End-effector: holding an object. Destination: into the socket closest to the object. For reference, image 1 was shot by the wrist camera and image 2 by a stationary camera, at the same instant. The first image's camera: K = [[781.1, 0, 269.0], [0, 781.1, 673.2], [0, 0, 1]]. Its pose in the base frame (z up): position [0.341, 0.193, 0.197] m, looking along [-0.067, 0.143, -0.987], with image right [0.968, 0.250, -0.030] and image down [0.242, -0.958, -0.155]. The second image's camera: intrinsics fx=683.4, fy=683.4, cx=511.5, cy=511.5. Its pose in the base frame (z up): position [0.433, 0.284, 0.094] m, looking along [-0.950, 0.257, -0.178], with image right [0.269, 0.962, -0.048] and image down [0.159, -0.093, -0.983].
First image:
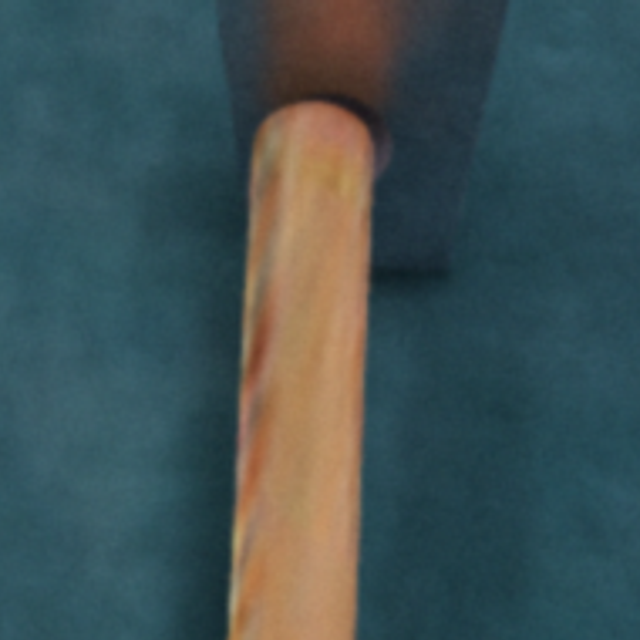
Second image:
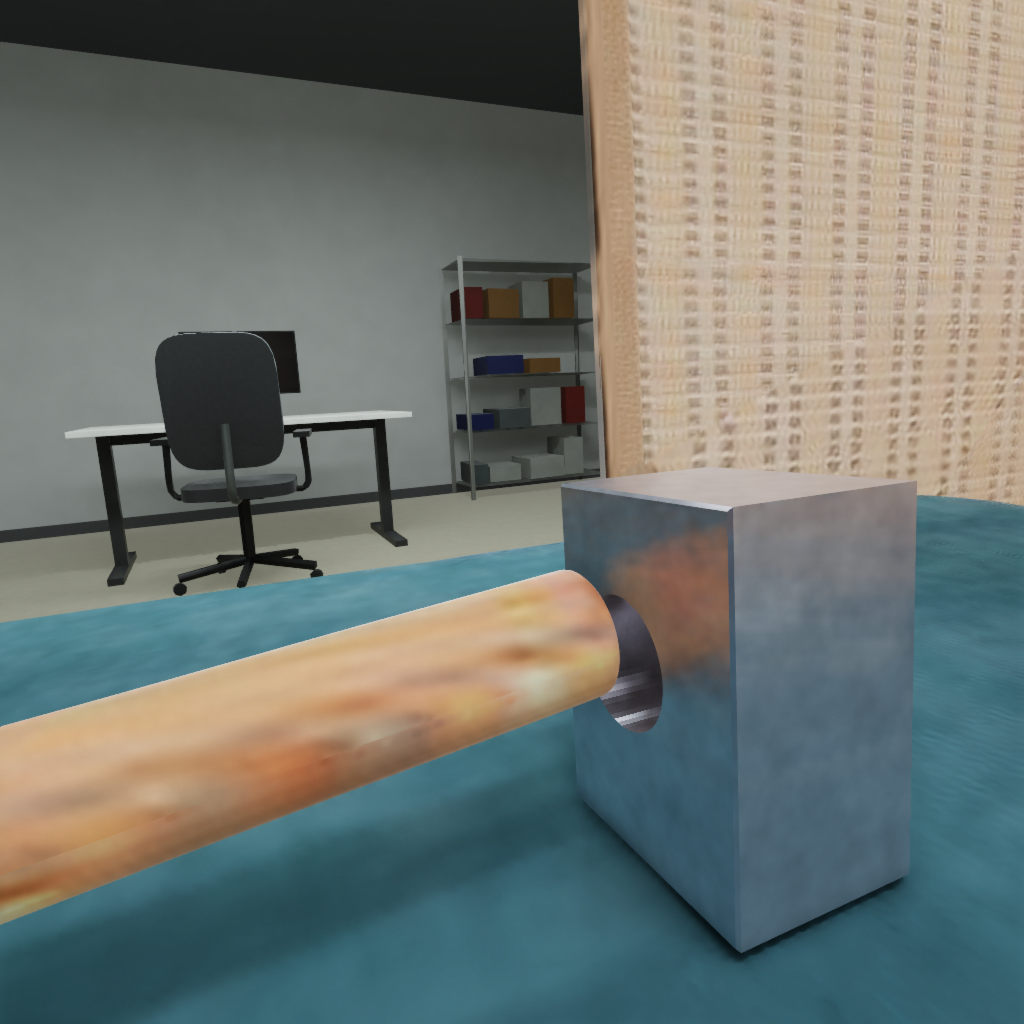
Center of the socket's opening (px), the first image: (330, 148)
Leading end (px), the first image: (312, 146)
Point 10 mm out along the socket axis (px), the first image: (326, 186)
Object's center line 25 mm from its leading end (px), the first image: (308, 254)
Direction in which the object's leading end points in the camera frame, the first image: [0.04, -1.00, 0.08]
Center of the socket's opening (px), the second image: (620, 663)
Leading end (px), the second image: (583, 631)
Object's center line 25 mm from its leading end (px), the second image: (470, 668)
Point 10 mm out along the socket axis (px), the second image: (577, 673)
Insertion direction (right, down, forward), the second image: [0.91, -0.12, 0.39]
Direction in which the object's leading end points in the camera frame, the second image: [0.88, -0.20, 0.43]
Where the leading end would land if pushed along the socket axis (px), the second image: (610, 625)
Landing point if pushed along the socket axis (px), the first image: (315, 121)

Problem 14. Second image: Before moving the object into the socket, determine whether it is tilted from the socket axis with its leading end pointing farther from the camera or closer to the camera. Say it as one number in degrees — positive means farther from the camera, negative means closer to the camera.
2

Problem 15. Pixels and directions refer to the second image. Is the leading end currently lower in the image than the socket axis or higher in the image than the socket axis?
Higher

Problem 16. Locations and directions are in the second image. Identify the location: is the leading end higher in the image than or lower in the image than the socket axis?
Higher

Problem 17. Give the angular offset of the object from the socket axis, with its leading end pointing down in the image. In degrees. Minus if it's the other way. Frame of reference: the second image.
-5

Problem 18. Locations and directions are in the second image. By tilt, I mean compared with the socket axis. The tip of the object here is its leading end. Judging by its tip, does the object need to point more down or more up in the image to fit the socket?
down

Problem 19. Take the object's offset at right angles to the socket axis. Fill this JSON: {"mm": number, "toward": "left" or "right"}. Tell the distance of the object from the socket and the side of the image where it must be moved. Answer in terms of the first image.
{"mm": 4, "toward": "right"}

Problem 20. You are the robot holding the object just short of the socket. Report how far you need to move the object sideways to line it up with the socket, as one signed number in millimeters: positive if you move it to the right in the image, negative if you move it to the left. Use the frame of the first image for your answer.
+4 mm

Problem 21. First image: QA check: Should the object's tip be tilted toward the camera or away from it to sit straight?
The tip should be tilted 4° away from the camera.

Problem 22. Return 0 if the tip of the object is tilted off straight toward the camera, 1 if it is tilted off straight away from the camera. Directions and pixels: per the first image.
0
